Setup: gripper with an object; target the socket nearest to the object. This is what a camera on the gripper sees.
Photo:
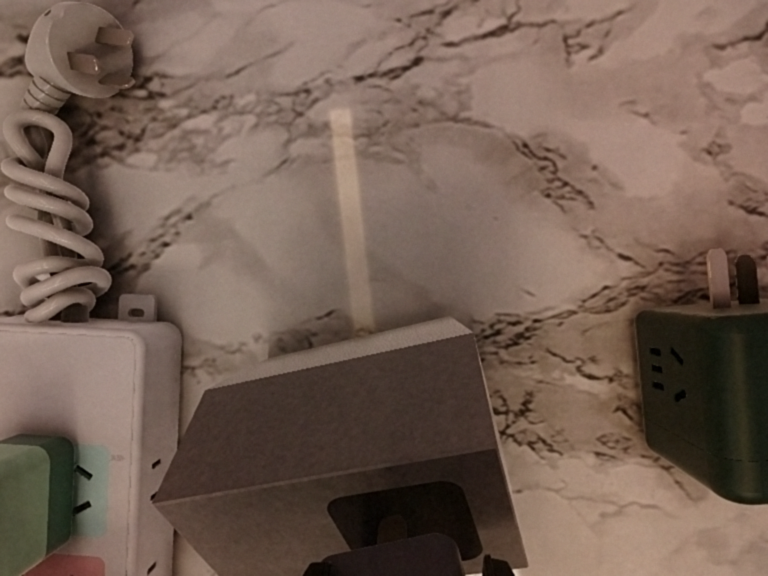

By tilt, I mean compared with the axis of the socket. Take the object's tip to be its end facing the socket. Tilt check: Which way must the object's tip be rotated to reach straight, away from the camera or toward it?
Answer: The tip must be rotated 18° toward the camera.

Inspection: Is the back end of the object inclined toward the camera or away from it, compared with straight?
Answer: The back end is inclined 18° toward the camera.

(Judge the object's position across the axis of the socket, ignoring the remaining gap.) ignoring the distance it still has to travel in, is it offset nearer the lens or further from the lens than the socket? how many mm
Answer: nearer the lens, 4.2 mm

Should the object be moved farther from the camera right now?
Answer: Yes

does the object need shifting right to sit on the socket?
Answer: yes
